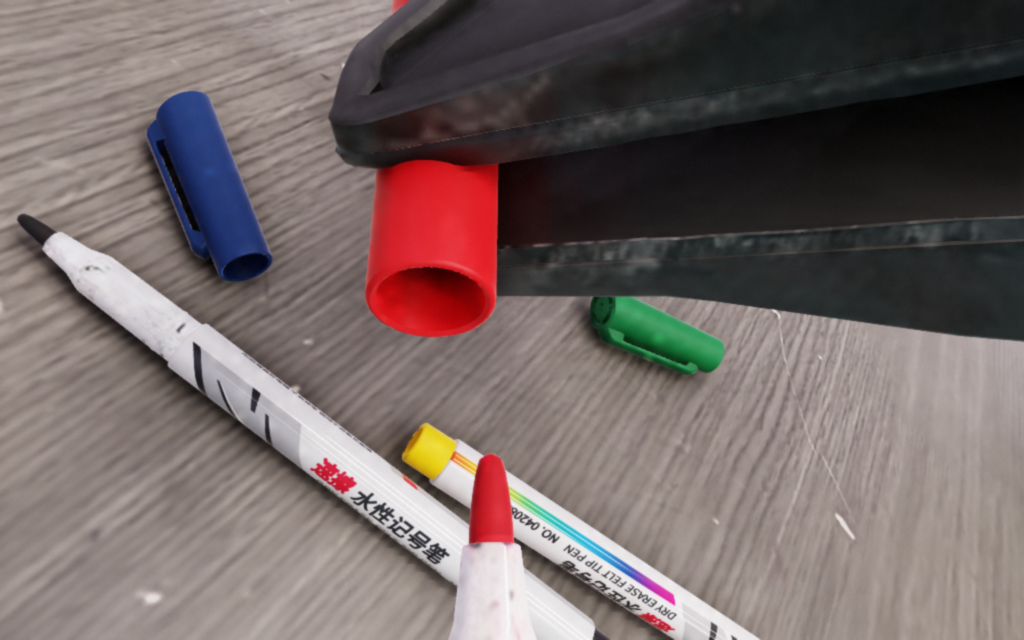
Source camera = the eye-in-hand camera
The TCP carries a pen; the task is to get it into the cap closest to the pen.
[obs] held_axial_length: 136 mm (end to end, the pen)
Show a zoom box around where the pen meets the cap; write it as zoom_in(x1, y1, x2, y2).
zoom_in(180, 160, 660, 640)
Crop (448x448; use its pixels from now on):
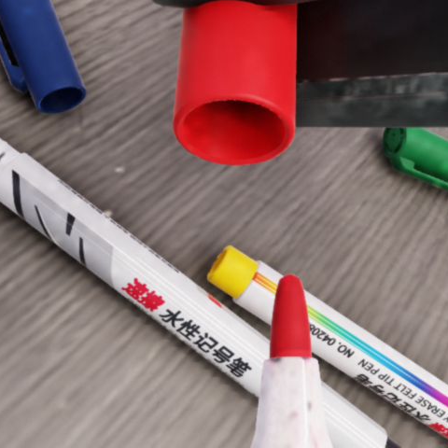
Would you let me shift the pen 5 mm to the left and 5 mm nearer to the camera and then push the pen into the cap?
No. Tilt the pen's back end 11° nearer to the camera, pivoting on its leading end. Then make that move, and push it straight in.
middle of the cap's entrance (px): [233, 134]
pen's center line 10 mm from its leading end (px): [290, 398]
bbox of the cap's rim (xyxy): [181, 102, 285, 162]
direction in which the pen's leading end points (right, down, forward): [-0.02, -0.92, 0.40]
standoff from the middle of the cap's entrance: 11 mm
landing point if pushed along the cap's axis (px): [289, 166]
